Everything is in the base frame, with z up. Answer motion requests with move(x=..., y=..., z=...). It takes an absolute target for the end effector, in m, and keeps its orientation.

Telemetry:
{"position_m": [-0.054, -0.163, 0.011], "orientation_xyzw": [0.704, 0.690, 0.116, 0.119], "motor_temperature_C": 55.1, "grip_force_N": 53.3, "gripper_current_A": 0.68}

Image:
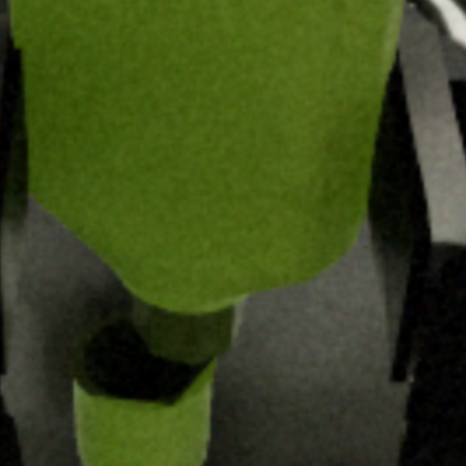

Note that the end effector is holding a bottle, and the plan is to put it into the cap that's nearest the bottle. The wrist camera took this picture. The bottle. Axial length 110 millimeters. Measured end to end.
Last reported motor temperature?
55.1 C
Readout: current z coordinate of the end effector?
0.011
